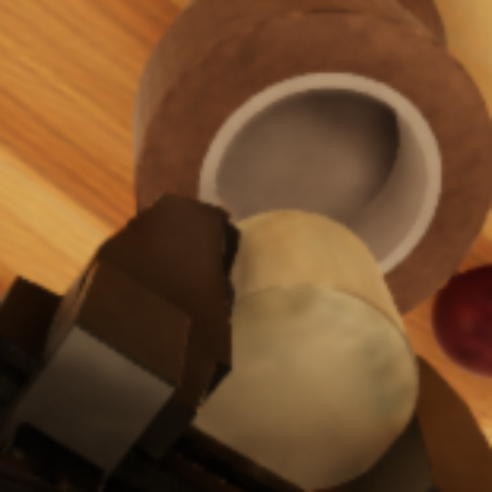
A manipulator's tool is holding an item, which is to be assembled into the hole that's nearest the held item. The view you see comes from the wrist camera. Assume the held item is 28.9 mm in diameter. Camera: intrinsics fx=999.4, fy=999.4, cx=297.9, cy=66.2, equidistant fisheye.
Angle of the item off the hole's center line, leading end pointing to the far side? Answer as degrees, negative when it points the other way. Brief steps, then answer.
If it were straight, the item would be seen about 33° from end-on
It's seen about 22° from end-on
Its back end leans 33 - 22 = 11° to the near side, so its leading end points to the far side
Answer: 11
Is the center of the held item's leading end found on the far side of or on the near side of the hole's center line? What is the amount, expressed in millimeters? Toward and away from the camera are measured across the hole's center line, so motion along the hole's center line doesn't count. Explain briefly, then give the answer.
Leading end at [286, 301], hole at [322, 190]
Gap along the axis ≈ 16.0 mm
Pushed straight in, it lands at [270, 250]
Its miss has a component of 38.7 px to the far side
Scale that way ≈ 5.49 px/mm
Offset = 38.7 / 5.49 = 7.0 mm
Answer: 7.0 mm to the far side
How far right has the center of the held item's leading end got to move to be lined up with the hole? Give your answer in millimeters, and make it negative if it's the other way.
11.0
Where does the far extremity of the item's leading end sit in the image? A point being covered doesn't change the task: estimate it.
[316, 383]
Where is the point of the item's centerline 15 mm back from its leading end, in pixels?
[292, 343]
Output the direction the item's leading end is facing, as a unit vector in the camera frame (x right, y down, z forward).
[-0.07, -0.15, 0.99]
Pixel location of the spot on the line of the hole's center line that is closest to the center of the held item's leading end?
[343, 237]
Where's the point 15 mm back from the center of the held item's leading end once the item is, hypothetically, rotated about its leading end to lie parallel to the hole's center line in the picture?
[303, 359]
